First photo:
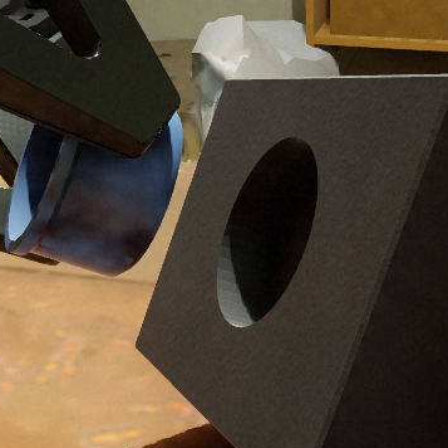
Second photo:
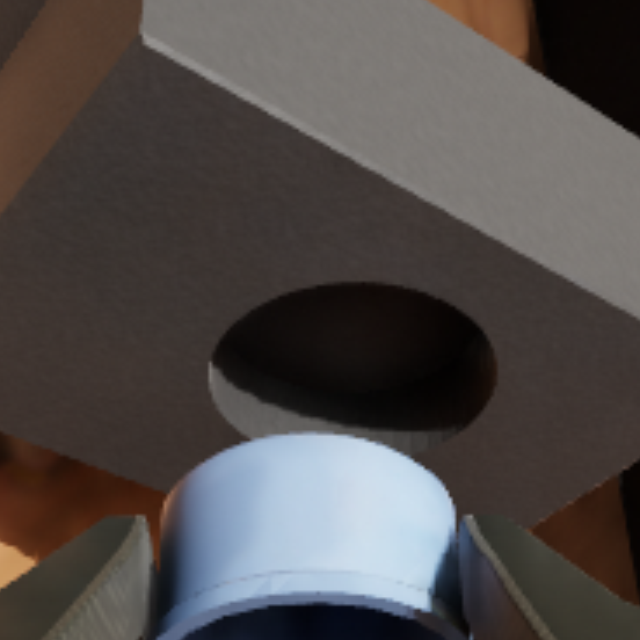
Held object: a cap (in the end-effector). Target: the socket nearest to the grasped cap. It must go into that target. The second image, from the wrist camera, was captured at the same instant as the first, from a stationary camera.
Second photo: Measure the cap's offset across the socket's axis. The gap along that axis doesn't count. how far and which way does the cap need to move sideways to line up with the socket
5.4 mm right
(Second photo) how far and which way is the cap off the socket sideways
5.4 mm left
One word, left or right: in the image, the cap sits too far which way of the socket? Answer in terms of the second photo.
left
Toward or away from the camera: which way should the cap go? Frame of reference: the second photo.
Away from the camera
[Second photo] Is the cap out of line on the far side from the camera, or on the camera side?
On the camera side, 3.6 mm.
